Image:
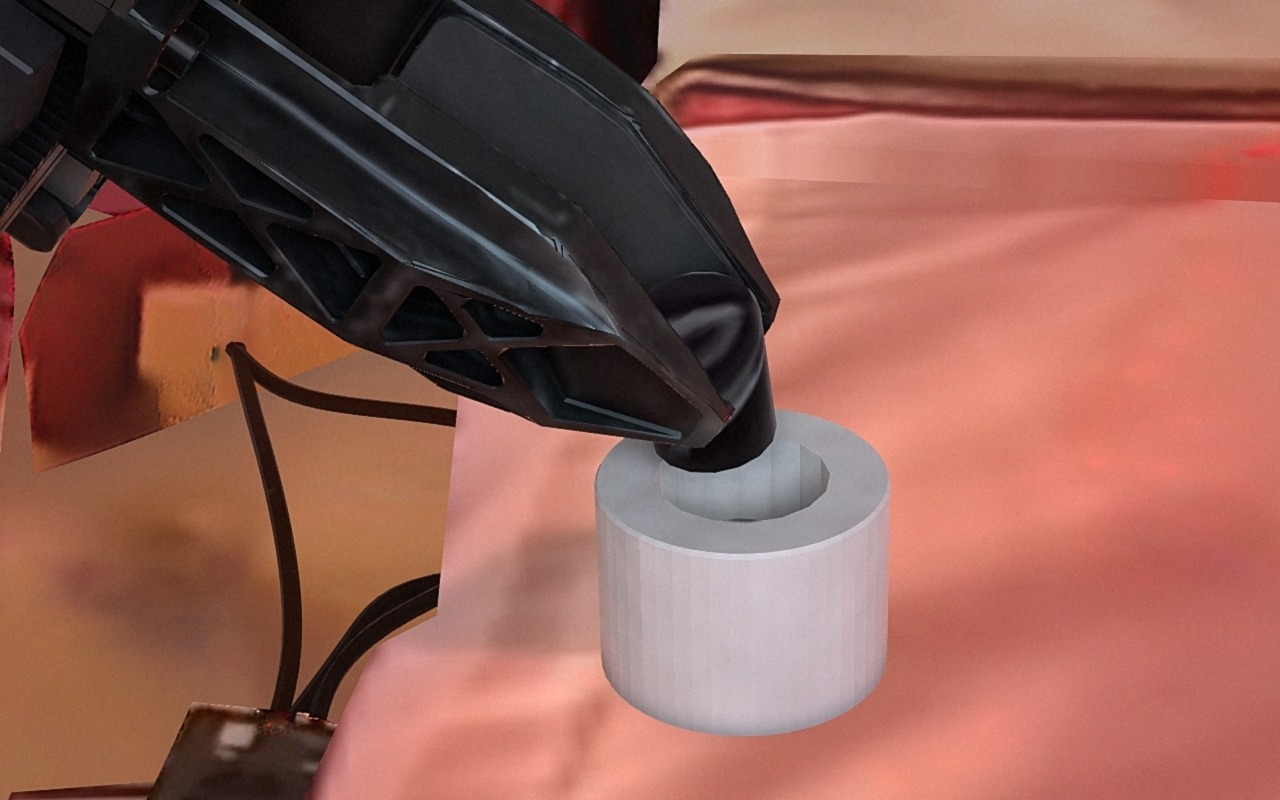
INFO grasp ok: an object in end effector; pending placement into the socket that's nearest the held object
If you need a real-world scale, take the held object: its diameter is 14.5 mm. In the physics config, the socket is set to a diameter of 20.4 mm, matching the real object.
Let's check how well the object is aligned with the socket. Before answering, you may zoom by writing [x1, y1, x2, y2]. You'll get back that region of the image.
[510, 150, 930, 570]
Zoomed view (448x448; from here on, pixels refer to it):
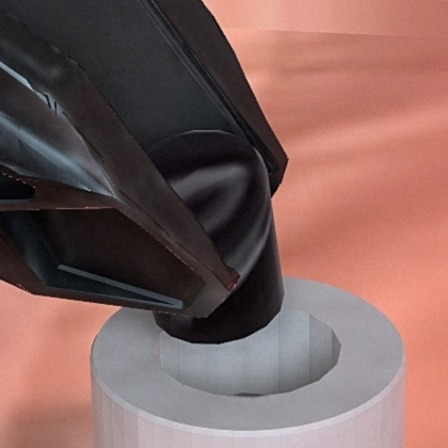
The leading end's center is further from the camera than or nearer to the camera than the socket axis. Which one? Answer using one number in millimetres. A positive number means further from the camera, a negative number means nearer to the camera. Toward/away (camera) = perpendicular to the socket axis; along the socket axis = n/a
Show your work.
Leading end at (217,301), socket at (247,348)
Gap along the axis ≈ 5.5 mm
Pushed straight in, it lands at (218,344)
Its miss has a component of 4.5 px further from the camera
Scale that way ≈ 4.55 px/mm
Offset = 4.5 / 4.55 = 1.0 mm
=> 1.0
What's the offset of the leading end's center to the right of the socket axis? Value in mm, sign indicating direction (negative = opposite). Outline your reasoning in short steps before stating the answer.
Leading end at (217,301), socket at (247,348)
Gap along the axis ≈ 5.5 mm
Pushed straight in, it lands at (218,344)
Its miss has a component of 29.2 px to the left
Scale that way ≈ 9.03 px/mm
Offset = 29.2 / 9.03 = 3.2 mm
=> -3.2
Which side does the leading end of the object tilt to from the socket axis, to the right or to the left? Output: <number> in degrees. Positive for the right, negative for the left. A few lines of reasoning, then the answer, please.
Leading end at (217,301)
20 mm back along its center line: (194,155)
If it were straight, that would be at (215,137)
The difference has a component of 20.8 px to the left
At about 9.42 px/mm, that's 20.8 / 9.42 = 2.2 mm
Its rear end leans asin(2.2 / 20) = 6° that way, so its leading end points to the right
=> 6
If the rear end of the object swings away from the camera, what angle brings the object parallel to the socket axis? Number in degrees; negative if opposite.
10
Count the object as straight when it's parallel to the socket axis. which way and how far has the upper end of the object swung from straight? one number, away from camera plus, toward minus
-10°
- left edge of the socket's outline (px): (153,349)
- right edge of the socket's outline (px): (341,347)
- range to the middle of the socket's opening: 31.1 cm
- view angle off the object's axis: 51 deg
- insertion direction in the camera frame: [0.03, 0.88, 0.48]
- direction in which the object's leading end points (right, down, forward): [0.14, 0.78, 0.62]
